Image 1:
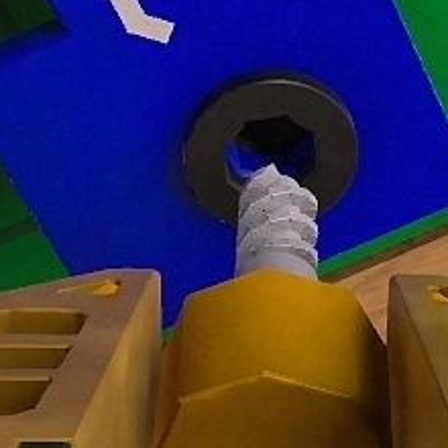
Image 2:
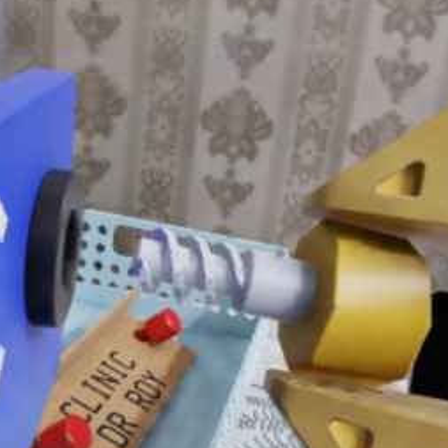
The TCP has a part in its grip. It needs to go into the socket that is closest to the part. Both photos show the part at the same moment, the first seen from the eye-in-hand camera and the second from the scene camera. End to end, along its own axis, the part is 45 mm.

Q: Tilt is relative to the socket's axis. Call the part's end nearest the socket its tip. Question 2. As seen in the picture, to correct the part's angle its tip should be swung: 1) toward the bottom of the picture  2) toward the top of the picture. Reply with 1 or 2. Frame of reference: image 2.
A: 1

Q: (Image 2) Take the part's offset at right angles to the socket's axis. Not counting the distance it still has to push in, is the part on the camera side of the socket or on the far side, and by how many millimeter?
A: On the camera side, 0.9 mm.

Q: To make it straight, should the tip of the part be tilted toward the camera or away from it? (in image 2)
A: The tip should be tilted 8° away from the camera.

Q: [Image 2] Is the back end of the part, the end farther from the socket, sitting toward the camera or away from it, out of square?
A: Away from it
